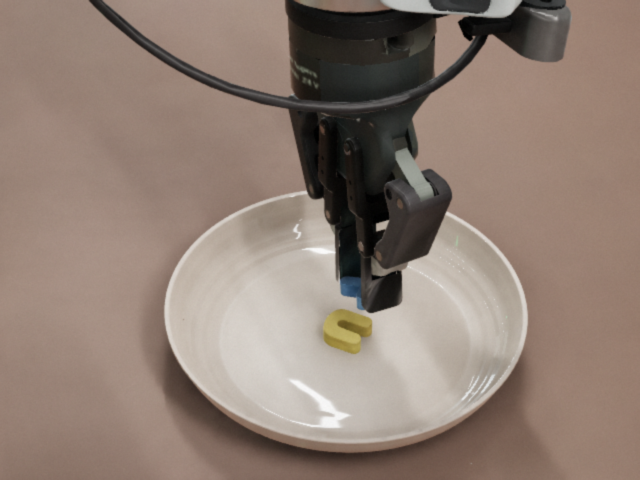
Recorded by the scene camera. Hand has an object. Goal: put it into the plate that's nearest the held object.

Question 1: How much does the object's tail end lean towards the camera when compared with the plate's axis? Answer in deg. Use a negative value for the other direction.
-9.5
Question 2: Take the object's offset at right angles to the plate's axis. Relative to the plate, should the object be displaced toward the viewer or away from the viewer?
Toward the viewer
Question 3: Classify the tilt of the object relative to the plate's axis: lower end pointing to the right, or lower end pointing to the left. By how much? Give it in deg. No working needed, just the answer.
3.8° right
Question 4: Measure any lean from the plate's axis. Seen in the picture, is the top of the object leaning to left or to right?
left
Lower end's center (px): [368, 295]
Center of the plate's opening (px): [346, 308]
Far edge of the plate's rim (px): [350, 192]
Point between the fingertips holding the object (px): [367, 294]
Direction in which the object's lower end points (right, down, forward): [0.05, 0.84, 0.54]
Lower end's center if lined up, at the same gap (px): [346, 298]
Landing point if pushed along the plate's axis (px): [368, 305]
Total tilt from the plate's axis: 10.2°
